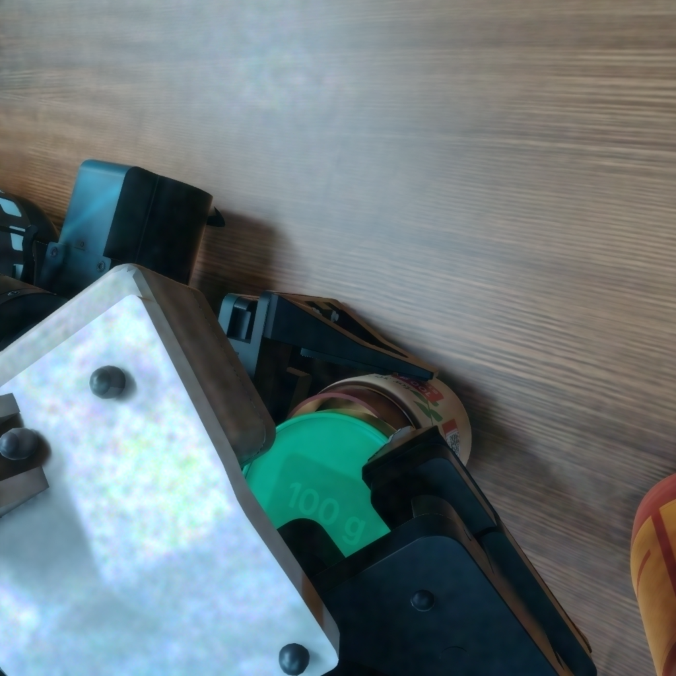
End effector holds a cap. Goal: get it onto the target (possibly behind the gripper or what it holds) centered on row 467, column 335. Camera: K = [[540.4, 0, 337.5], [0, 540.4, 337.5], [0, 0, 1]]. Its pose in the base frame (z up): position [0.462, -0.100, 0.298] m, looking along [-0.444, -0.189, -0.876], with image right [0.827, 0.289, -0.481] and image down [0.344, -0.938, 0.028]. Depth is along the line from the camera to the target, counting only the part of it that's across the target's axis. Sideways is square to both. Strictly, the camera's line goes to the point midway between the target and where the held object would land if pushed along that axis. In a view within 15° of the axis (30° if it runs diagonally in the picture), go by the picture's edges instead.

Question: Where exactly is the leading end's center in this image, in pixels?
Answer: [340, 499]
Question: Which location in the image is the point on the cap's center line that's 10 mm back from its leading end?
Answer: [332, 504]
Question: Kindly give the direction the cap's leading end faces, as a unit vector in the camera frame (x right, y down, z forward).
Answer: [0.27, 0.10, 0.96]
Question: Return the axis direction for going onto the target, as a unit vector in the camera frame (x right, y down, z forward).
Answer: [0.48, -0.03, 0.88]
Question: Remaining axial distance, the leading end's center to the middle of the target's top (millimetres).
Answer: 10.0 mm
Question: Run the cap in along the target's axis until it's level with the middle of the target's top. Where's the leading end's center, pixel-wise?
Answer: [352, 492]
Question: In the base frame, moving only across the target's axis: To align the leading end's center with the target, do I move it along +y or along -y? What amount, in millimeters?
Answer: 5.9 mm +y
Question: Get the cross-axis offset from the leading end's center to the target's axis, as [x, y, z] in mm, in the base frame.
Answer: [-10.0, 5.9, 0.0]
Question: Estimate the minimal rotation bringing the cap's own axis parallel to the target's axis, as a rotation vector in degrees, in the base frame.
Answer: [11, -10, 0]
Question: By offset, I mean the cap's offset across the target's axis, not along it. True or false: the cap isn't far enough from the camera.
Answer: True
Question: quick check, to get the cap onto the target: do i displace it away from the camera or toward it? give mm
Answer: away from the camera, 1.7 mm
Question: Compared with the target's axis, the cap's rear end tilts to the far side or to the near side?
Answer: near side
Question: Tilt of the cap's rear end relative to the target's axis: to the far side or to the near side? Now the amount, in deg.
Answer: 15° to the near side
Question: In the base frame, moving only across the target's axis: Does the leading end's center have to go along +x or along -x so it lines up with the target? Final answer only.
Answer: -x
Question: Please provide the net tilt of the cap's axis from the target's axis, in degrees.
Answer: 15
